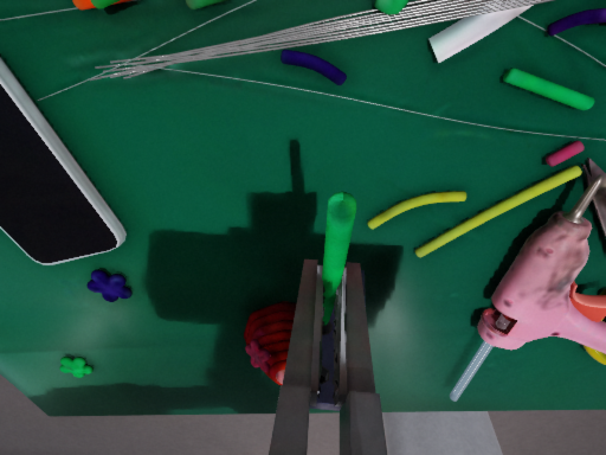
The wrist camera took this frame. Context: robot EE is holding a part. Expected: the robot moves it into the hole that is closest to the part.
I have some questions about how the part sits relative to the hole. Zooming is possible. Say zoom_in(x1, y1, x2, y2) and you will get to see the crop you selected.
zoom_in(250, 260, 370, 380)
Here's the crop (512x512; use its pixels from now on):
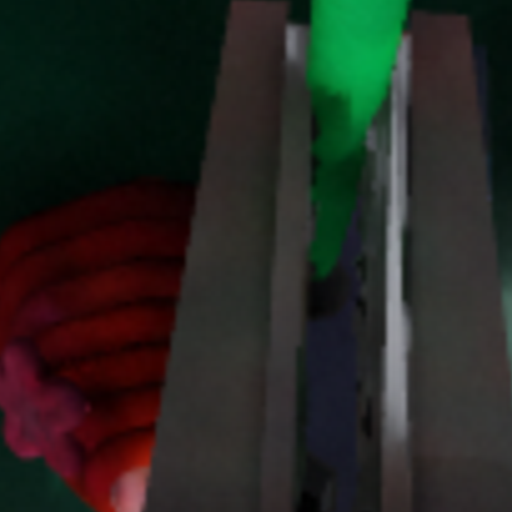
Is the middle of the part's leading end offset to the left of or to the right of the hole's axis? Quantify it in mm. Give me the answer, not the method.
2 mm left
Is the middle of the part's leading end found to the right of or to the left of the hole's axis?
left
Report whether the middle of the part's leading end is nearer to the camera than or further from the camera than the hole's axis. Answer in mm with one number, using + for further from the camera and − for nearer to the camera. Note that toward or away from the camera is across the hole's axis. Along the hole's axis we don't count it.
-6
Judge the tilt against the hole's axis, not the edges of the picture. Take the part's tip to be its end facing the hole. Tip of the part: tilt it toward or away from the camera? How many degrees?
Toward, 2°
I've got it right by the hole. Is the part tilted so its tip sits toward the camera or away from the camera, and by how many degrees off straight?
Tip away from the camera, 2°
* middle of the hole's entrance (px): (313, 285)
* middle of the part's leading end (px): (306, 256)
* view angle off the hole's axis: 16°
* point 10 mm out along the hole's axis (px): (319, 261)
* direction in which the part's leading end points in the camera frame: [0.00, 0.51, 0.86]
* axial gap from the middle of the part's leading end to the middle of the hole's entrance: 29 mm
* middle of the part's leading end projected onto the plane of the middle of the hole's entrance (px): (292, 328)
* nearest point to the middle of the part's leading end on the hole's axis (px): (331, 207)
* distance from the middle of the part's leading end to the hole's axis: 6 mm
